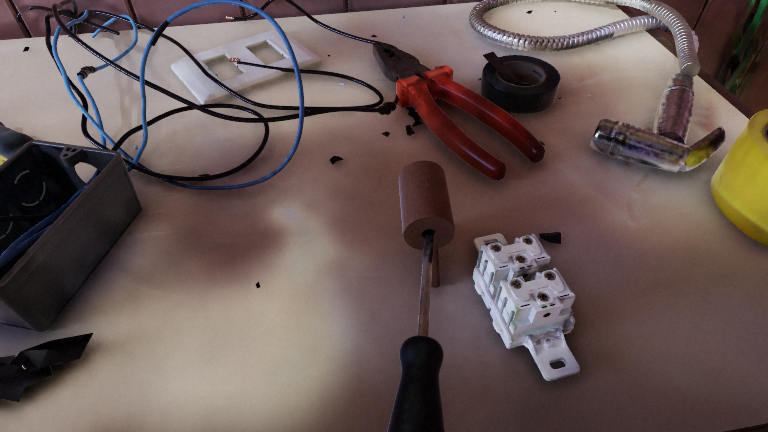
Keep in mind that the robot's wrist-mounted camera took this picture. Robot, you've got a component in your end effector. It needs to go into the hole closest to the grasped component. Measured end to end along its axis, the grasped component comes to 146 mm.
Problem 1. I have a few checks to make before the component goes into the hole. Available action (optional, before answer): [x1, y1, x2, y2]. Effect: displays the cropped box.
[370, 190, 470, 290]
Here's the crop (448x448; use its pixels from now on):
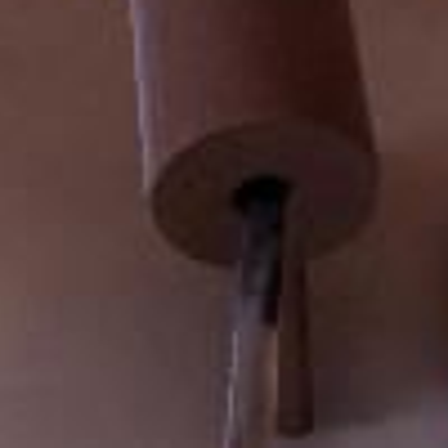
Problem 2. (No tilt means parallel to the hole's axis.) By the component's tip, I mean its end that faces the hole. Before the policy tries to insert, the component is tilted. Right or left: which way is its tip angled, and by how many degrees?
Right, 8 degrees
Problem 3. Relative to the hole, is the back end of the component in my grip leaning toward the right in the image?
No
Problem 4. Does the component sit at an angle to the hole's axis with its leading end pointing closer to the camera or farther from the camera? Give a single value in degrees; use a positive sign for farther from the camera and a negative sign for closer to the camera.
+3
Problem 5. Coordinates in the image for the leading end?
(266,202)
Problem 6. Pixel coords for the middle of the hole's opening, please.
(264,198)
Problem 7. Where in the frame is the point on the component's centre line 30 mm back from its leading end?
(252,408)
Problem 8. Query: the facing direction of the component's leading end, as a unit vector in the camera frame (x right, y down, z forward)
[0.11, -0.69, 0.71]
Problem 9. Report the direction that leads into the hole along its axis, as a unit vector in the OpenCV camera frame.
[-0.03, -0.72, 0.69]
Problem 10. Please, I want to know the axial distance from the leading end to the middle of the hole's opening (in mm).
1.0 mm
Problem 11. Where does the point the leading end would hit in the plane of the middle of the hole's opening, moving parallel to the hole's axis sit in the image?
(265,196)
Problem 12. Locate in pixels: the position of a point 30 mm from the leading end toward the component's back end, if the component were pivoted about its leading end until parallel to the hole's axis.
(293,416)
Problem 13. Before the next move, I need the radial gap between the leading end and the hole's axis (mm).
0.4 mm
